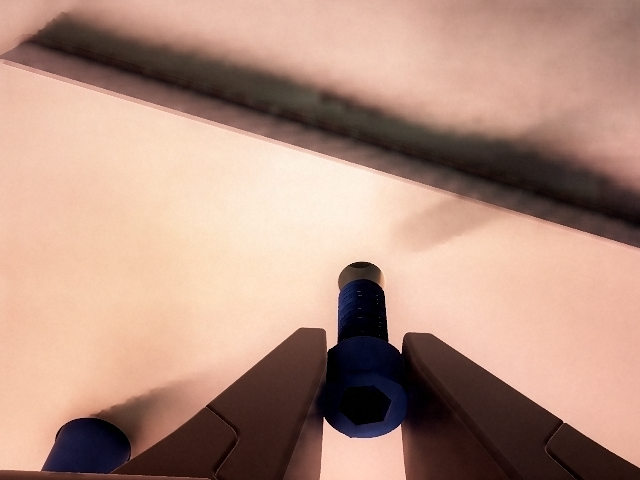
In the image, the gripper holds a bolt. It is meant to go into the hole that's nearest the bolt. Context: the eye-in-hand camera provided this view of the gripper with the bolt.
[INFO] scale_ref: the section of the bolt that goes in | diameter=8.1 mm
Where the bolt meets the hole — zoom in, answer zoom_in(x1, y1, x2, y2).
zoom_in(230, 170, 490, 430)
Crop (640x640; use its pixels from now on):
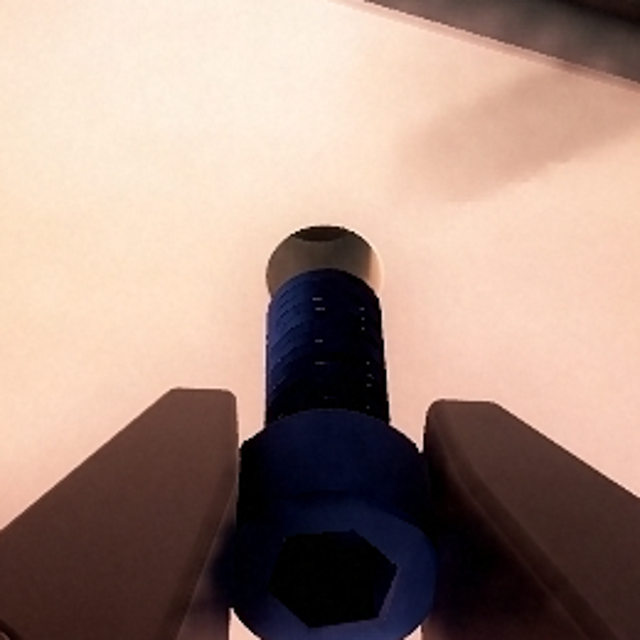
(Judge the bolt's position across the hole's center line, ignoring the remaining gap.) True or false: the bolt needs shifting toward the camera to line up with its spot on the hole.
False
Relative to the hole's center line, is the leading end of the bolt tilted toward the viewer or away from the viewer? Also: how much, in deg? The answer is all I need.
Toward, 1.2°
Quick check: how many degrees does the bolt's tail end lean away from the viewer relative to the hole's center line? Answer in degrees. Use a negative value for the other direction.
1.2
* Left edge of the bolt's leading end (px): [266, 315]
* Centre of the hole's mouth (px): [324, 276]
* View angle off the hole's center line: 29.7°
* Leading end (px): [323, 313]
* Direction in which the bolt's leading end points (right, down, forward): [0.03, -0.46, 0.89]
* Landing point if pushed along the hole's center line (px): [318, 216]
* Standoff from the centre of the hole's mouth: 14.6 mm
